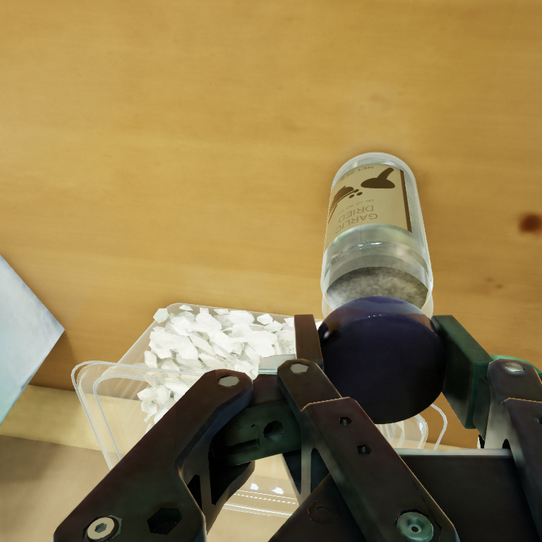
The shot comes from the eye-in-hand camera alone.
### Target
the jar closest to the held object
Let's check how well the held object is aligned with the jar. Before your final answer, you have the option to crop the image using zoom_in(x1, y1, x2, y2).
zoom_in(280, 190, 490, 400)
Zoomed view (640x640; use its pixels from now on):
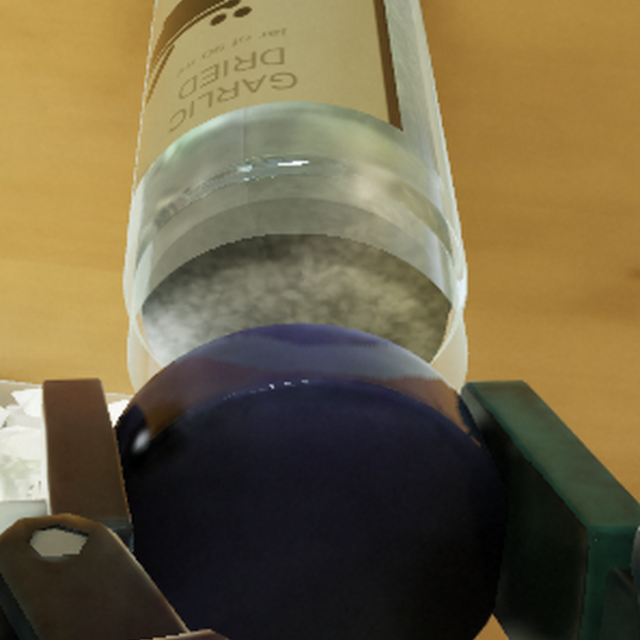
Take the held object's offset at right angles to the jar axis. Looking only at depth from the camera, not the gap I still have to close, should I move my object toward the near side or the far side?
Toward the near side.
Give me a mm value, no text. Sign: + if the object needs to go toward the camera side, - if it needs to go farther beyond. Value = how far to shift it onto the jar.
10.1
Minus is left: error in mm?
-0.8 mm
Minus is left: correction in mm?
0.8 mm
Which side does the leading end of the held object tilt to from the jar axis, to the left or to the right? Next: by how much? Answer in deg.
left, 6°
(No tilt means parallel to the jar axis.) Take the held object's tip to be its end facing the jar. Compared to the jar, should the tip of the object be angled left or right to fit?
Right.
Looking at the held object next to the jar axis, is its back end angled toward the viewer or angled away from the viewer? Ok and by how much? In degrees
toward, 14°
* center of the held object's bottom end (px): (289, 491)
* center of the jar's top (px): (292, 318)
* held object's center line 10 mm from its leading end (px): (301, 542)
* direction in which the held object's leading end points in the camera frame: [0.08, -0.41, 0.91]
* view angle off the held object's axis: 35°
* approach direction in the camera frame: [0.15, -0.62, 0.77]
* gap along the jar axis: 19.2 mm
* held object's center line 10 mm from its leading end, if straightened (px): (291, 558)
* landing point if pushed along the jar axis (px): (286, 378)
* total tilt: 15°
